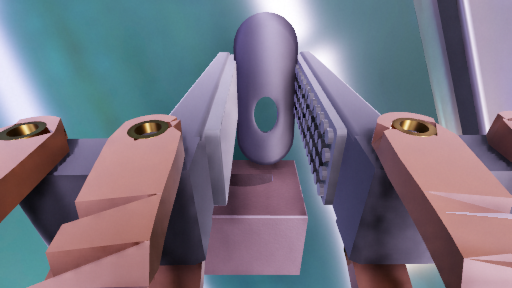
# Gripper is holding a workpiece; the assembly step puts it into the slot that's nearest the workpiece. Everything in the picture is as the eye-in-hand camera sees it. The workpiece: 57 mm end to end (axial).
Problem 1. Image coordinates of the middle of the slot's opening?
(243, 180)
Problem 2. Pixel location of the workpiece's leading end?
(265, 163)
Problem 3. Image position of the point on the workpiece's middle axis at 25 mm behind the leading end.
(265, 104)
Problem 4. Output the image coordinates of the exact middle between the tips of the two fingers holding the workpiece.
(264, 80)
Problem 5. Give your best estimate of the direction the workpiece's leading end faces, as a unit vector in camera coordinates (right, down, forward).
[0.01, 0.94, 0.34]
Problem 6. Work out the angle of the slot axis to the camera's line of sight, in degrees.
52
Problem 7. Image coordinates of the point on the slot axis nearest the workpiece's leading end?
(242, 169)
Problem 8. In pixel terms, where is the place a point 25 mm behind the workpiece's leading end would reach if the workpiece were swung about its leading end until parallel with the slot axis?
(267, 107)
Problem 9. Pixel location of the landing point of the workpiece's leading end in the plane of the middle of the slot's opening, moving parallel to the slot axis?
(265, 173)
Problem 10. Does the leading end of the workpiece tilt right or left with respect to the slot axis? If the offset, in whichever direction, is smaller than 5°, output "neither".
neither
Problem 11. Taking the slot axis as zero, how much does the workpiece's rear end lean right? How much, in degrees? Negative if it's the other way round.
-1
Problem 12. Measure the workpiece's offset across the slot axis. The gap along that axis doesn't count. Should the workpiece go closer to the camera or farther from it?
Closer
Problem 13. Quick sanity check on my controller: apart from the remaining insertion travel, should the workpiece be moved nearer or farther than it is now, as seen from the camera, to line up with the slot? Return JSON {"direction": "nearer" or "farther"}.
{"direction": "nearer"}
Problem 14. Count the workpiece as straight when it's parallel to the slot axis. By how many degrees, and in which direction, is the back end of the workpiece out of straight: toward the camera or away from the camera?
11°, away from the camera
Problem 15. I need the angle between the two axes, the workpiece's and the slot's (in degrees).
11
